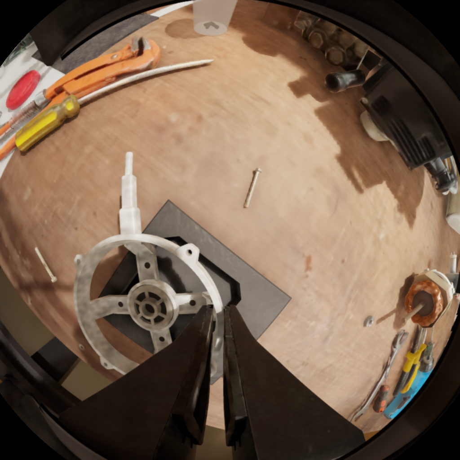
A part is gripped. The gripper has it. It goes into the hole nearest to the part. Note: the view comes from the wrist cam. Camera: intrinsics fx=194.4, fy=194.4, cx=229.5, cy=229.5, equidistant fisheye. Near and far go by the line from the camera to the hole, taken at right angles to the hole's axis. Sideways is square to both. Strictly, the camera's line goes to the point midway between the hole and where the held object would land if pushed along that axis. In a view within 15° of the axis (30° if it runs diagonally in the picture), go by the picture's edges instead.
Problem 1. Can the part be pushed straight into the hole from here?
No. Tilt the part's back end 8 degrees right, pivoting on its leading end. Shift the part 13 mm right and 6 mm towards the camera. Then push it straight in.
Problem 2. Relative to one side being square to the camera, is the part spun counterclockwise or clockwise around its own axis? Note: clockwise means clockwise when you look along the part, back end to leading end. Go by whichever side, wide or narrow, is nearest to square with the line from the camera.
counterclockwise
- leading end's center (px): (155, 303)
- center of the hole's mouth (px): (178, 299)
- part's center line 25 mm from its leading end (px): (139, 318)
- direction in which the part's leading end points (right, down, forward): [-0.02, 0.03, 1.00]
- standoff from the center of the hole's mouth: 8 mm
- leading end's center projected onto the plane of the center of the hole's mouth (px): (157, 299)
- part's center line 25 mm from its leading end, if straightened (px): (146, 319)
